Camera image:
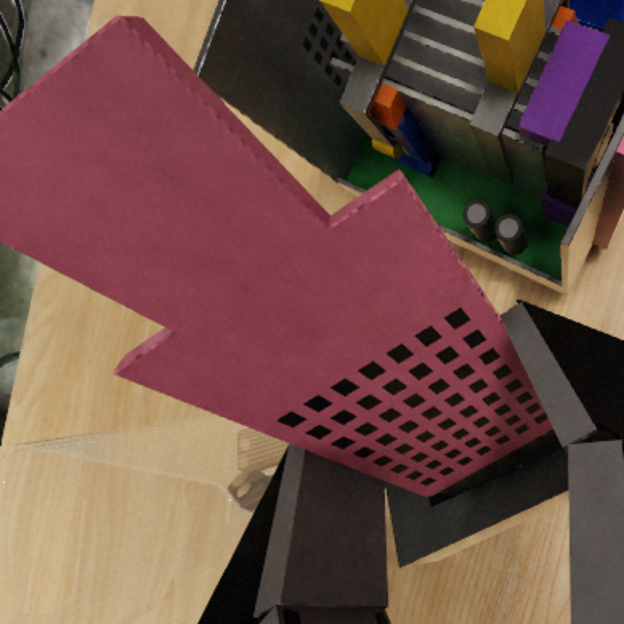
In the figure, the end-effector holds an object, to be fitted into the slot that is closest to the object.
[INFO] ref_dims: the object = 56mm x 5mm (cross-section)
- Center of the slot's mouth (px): (496,467)
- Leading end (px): (496,455)
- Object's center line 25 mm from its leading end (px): (458,426)
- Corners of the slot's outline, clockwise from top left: (426,489), (559,428), (567,444), (430,507)
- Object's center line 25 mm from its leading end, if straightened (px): (475,437)
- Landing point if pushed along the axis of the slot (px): (508,464)
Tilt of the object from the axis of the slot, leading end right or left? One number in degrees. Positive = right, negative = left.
13
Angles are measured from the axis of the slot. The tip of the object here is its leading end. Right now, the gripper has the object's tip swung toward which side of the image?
Right
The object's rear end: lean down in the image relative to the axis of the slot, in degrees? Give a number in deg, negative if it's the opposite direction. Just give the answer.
-8
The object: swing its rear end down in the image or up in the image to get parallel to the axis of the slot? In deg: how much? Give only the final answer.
8° down
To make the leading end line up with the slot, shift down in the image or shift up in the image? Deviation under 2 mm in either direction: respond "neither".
neither
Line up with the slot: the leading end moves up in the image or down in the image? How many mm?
1.0 mm down
